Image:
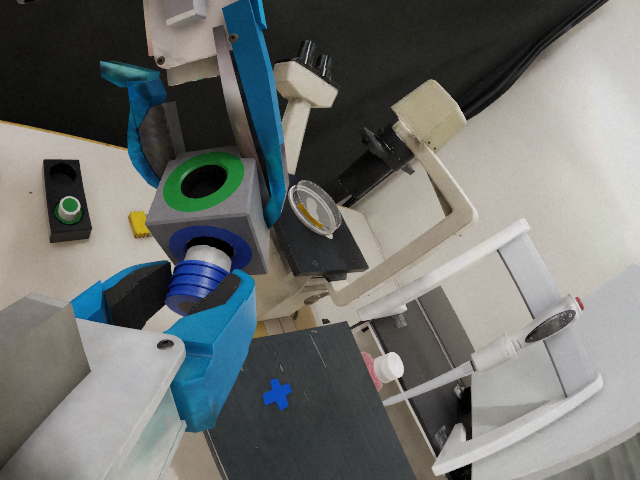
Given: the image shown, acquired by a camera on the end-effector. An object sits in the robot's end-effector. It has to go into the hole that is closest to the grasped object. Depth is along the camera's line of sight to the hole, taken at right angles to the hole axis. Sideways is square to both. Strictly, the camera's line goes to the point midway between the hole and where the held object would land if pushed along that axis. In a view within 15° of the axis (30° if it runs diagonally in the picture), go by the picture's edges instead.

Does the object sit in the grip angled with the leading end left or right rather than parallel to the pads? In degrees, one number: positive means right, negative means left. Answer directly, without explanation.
-1

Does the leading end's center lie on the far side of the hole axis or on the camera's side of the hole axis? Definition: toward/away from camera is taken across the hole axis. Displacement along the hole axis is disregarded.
far side

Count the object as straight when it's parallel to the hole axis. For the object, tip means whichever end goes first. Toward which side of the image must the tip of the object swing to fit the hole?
Left

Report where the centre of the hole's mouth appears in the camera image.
(209, 252)

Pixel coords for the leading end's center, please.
(209, 257)

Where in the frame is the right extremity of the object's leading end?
(231, 263)

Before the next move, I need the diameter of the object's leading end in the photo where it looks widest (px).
46

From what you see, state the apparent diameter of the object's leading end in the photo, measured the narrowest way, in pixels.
24

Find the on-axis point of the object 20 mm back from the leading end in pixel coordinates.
(202, 283)

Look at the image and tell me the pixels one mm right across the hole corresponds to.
1.5

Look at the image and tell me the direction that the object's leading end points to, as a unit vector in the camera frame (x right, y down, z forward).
[0.02, -0.80, 0.60]

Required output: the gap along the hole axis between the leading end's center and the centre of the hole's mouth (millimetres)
2.1

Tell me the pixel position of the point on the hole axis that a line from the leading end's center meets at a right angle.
(209, 254)

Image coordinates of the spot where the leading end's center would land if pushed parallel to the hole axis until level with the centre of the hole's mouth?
(209, 255)
